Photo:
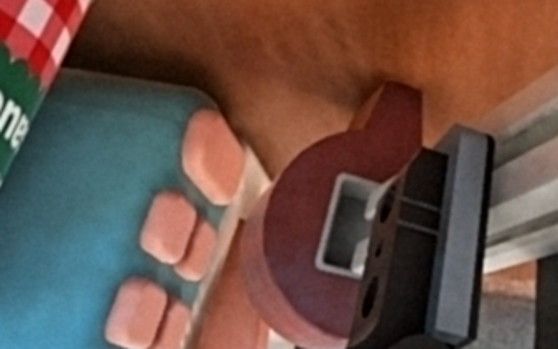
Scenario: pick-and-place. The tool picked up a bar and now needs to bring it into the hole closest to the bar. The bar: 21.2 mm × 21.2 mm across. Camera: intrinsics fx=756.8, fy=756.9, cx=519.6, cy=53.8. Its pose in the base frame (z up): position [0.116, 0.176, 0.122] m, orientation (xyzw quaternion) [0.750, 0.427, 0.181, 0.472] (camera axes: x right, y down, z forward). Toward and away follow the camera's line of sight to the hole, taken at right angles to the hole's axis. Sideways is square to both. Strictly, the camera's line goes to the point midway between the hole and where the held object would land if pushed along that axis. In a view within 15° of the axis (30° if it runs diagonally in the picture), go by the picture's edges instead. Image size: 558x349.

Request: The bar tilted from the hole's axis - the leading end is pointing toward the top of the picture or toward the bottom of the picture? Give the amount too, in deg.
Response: Up, 0.8 degrees
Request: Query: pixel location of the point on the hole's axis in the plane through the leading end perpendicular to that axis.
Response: (378, 227)
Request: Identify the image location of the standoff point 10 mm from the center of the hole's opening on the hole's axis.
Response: (386, 222)
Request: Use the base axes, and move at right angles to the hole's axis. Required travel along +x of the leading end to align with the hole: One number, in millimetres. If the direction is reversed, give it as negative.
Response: -5.5
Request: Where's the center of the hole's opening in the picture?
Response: (373, 230)
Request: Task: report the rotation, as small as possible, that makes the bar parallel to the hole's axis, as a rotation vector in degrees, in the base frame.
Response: [-1, -1, -1]
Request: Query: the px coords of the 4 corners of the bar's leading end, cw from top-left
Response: (371, 189), (444, 212), (428, 291), (349, 271)
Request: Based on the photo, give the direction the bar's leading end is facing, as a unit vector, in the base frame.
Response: [0.45, -0.89, -0.03]
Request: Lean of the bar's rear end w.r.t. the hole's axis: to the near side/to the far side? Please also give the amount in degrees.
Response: Near side, 1.4 degrees
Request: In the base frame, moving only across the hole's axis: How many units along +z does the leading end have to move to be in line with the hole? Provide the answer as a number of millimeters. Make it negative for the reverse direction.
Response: -1.9
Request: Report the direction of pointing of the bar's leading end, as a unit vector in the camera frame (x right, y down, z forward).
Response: [-0.47, 0.36, 0.81]
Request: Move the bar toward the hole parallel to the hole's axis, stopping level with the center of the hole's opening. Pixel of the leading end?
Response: (393, 243)
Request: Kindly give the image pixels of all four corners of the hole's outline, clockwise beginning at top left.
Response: (342, 178), (420, 200), (404, 283), (320, 263)
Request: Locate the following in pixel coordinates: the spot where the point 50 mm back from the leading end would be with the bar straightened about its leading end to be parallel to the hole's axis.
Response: (484, 196)
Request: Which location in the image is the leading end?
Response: (399, 240)
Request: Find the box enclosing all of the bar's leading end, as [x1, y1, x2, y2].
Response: [349, 189, 444, 291]
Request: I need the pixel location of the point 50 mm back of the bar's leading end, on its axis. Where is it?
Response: (481, 202)
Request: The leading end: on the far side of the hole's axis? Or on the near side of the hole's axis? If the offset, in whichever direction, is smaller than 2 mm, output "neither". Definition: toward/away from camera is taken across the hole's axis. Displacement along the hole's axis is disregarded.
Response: Far side
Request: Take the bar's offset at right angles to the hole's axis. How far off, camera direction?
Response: 3.3 mm too far from the camera.
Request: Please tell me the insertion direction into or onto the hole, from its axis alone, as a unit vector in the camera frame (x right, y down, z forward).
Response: [-0.48, 0.38, 0.79]
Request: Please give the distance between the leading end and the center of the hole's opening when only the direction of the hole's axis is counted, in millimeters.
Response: 4.5 mm
